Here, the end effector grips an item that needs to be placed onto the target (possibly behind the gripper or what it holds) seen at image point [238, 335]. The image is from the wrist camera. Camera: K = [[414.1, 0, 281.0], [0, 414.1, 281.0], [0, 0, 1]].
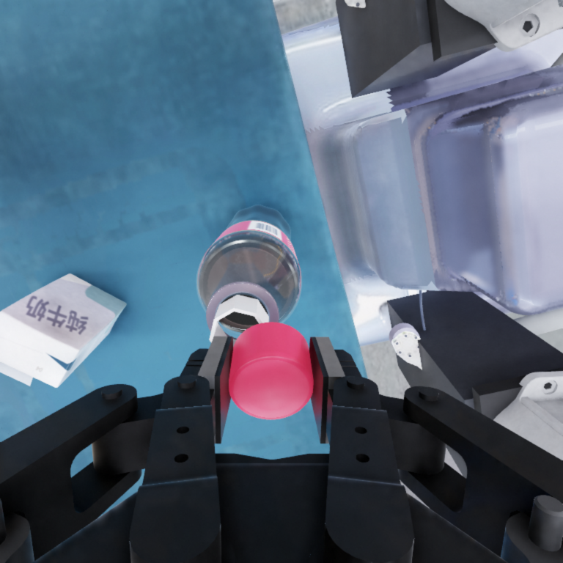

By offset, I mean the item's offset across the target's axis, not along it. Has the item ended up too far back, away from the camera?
Yes
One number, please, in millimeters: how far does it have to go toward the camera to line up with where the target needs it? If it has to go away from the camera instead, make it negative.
+0.9 mm
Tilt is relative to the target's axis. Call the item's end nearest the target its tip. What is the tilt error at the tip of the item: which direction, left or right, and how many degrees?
Left, 2°
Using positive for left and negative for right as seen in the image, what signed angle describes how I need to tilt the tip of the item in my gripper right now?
-2°
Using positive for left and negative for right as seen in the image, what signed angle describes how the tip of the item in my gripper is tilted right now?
2°
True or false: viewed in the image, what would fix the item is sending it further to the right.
False
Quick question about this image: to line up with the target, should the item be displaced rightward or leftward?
It should be displaced leftward.
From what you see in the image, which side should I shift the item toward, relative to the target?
The left
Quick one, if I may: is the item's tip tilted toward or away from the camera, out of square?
Toward
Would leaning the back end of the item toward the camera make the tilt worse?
No
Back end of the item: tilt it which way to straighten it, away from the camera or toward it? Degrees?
Toward the camera, 10°
